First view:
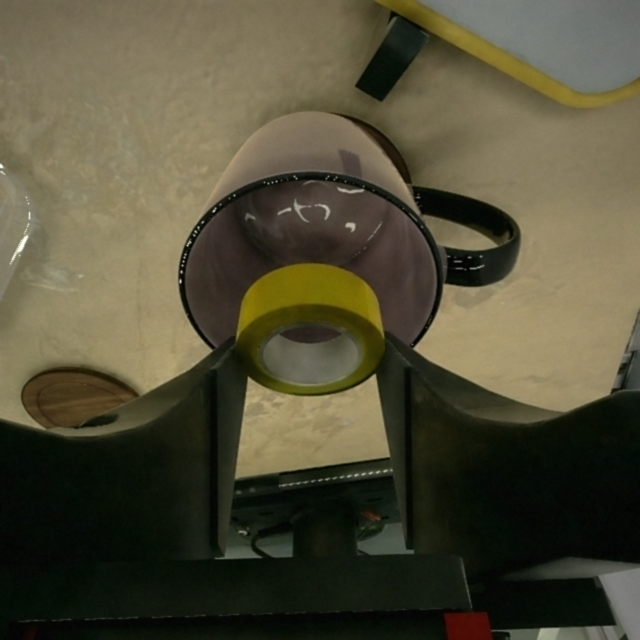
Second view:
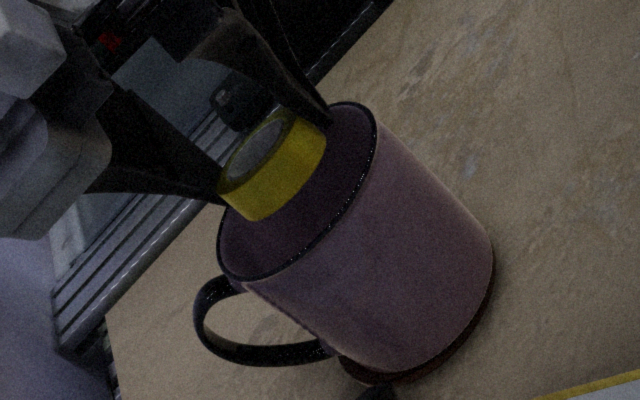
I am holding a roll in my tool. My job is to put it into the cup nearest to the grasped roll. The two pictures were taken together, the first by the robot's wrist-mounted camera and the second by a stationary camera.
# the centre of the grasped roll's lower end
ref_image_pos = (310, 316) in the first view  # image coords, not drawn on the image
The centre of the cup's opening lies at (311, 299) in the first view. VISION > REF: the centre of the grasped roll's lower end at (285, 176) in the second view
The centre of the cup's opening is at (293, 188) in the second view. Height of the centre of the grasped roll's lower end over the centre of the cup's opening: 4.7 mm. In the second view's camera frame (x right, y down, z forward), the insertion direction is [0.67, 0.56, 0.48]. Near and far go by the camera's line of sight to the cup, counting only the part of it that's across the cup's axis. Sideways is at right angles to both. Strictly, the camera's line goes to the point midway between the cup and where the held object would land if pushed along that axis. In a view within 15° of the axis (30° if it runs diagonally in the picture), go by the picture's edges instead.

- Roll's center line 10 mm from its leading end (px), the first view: (310, 338)
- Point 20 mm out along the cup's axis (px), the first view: (311, 339)
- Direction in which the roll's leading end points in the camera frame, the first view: [-0.02, -0.74, 0.68]
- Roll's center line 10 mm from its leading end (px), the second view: (268, 161)
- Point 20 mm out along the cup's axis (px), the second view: (259, 160)
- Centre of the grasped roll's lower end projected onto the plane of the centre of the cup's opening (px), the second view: (293, 183)
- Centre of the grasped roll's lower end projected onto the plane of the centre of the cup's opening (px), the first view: (310, 307)

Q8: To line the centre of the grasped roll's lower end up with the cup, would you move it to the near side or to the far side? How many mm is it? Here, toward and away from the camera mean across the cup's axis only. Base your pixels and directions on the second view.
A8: 3.1 mm to the near side

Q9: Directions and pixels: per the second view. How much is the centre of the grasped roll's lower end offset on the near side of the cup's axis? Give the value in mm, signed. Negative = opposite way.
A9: -3.1

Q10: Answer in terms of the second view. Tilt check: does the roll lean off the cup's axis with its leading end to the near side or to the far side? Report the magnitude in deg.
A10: 7° to the near side
